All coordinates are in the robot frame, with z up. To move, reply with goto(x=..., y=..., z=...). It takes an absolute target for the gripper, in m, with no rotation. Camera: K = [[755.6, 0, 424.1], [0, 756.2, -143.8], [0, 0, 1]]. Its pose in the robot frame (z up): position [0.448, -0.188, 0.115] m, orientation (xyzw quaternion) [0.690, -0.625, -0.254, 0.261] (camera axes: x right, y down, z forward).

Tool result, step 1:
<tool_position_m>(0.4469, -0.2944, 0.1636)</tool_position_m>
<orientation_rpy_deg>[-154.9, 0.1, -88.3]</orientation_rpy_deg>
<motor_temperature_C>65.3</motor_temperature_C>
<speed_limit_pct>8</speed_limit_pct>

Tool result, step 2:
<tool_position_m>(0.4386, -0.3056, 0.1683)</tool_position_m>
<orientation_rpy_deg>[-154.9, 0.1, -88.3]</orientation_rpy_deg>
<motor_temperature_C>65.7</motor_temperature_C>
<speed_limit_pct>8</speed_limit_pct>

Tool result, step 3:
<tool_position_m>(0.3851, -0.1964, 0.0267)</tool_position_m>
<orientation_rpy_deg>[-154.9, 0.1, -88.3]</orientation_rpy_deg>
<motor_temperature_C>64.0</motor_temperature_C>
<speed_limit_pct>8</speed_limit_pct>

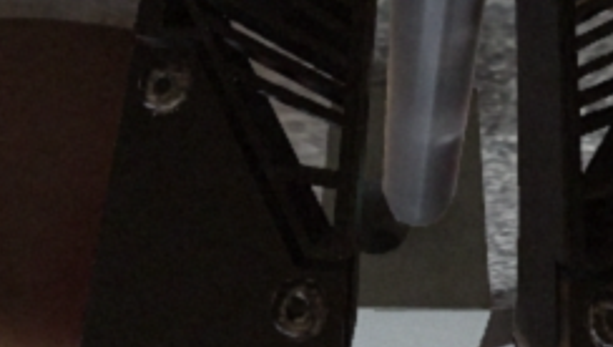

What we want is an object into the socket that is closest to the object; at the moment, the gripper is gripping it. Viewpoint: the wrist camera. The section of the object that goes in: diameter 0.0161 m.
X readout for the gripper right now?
0.3851 m

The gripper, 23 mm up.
goto(x=0.3851, y=-0.1964, z=0.0497)

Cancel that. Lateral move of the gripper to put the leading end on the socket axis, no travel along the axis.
goto(x=0.3848, y=-0.1871, z=0.0228)

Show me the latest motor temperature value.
64.0 C

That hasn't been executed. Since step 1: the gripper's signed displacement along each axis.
(-0.0618, 0.0980, -0.1369)
